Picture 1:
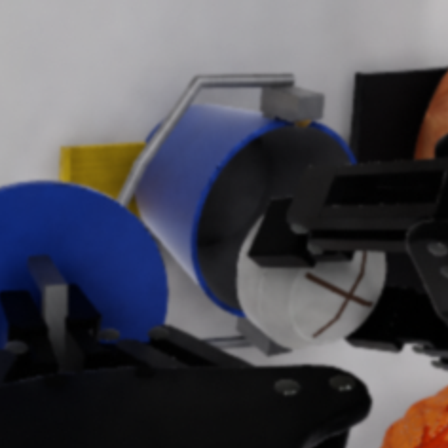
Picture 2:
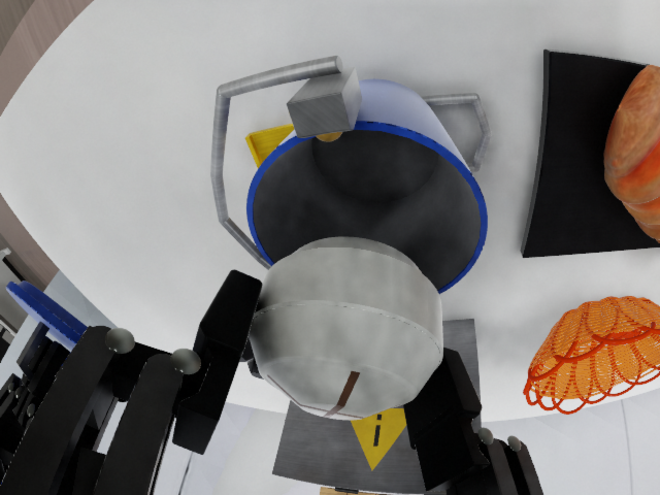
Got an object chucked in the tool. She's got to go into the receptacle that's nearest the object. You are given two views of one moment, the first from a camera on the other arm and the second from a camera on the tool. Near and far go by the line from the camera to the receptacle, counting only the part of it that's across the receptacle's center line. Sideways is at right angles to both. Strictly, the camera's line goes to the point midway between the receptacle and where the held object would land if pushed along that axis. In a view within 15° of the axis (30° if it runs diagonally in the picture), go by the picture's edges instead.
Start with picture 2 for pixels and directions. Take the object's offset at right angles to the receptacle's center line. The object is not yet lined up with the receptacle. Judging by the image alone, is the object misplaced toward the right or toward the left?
Toward the left
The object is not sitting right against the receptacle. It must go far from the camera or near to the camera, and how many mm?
Near to the camera, by 8 mm.
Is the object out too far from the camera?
Yes
